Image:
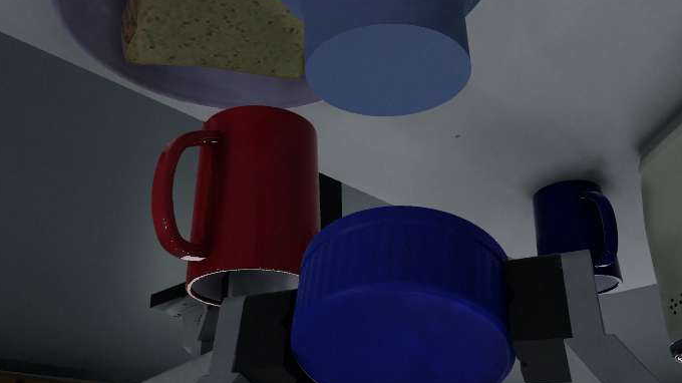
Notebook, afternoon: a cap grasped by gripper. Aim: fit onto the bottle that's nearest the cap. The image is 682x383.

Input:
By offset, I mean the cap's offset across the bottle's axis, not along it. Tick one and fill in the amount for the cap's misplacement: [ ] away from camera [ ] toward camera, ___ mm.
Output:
Away from camera, 6 mm

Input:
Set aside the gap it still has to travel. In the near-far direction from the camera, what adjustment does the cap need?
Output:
Move it nearer the camera.

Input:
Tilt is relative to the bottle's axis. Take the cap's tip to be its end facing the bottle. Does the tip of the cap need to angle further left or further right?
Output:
Further left

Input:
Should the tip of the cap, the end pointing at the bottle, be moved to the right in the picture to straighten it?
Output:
No

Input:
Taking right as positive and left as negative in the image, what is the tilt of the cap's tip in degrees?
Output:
5°

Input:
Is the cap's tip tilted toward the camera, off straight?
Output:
No.

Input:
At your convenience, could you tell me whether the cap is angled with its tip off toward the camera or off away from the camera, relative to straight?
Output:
Away

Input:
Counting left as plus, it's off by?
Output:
-1 mm
